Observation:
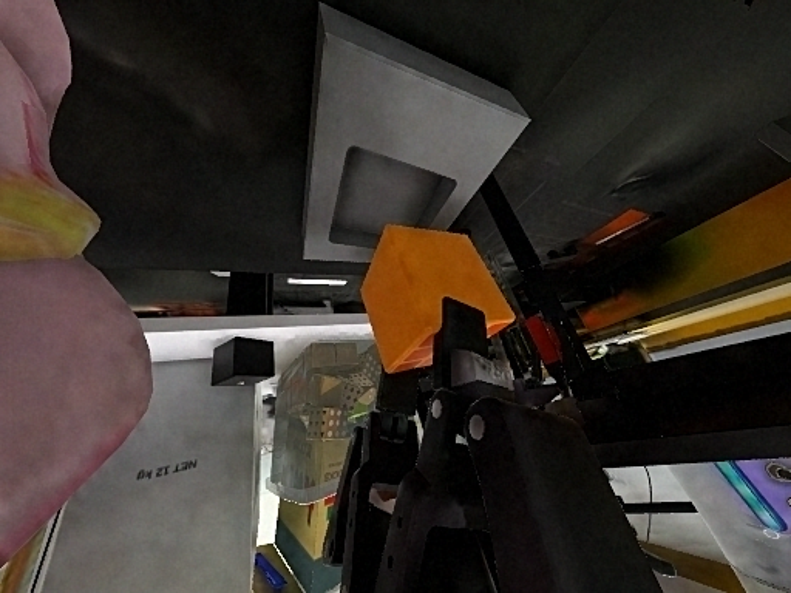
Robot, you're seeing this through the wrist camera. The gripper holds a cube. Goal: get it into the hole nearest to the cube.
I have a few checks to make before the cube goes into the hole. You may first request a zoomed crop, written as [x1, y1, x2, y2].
[230, 80, 600, 450]
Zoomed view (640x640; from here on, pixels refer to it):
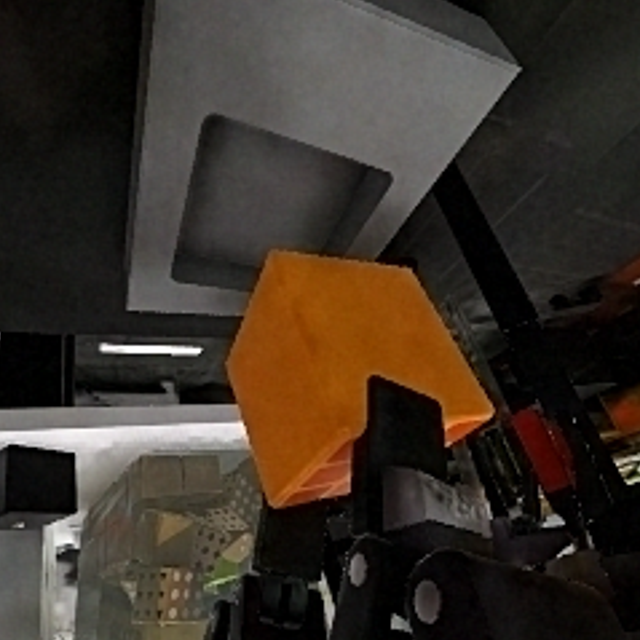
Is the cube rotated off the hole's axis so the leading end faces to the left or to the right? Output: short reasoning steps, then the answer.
Leading end at [312, 316]
30 mm back along its center line: [343, 388]
If it were straight, that would be at [333, 393]
The difference has a component of 10.5 px to the right
At about 3.13 px/mm, that's 10.5 / 3.13 = 3.4 mm
Its back end leans asin(3.4 / 30) = 7° that way, so its leading end points to the left
Answer: left
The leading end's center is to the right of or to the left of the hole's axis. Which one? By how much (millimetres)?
right, 4.8 mm
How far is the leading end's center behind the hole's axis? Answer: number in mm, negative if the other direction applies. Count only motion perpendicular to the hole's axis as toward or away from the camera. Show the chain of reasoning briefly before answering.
Leading end at [312, 316], hole at [274, 232]
Gap along the axis ≈ 15.1 mm
Pushed straight in, it lands at [303, 282]
Its miss has a component of 56.0 px away from the viewer
Scale that way ≈ 1.95 px/mm
Offset = 56.0 / 1.95 = 28.7 mm
Answer: 28.7
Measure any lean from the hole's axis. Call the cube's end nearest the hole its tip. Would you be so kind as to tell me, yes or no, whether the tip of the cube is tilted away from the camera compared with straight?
Yes
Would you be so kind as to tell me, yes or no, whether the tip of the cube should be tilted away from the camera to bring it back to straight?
No
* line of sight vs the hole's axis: 46°
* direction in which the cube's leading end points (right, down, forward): [-0.30, -0.83, 0.46]
